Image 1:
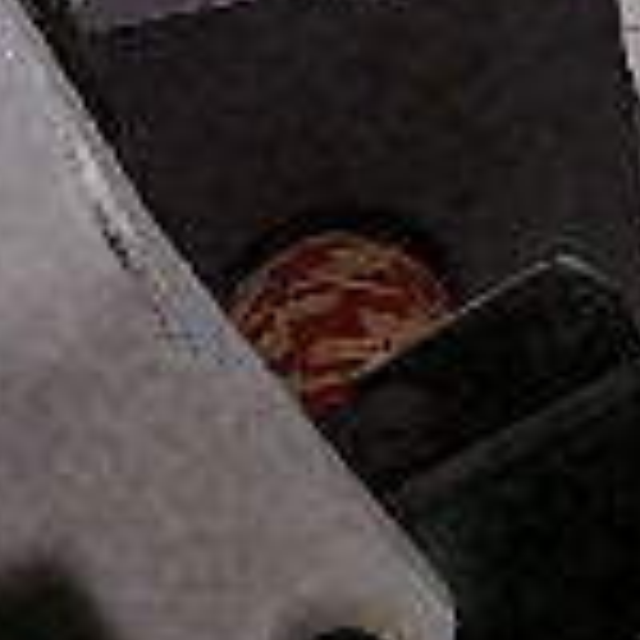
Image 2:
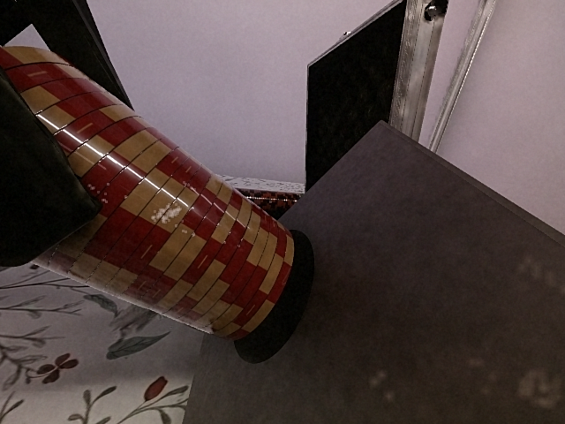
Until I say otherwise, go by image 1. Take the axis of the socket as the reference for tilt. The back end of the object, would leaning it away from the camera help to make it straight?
Yes
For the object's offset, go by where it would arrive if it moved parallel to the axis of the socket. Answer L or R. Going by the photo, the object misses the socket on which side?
L
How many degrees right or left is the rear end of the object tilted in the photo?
2° left.
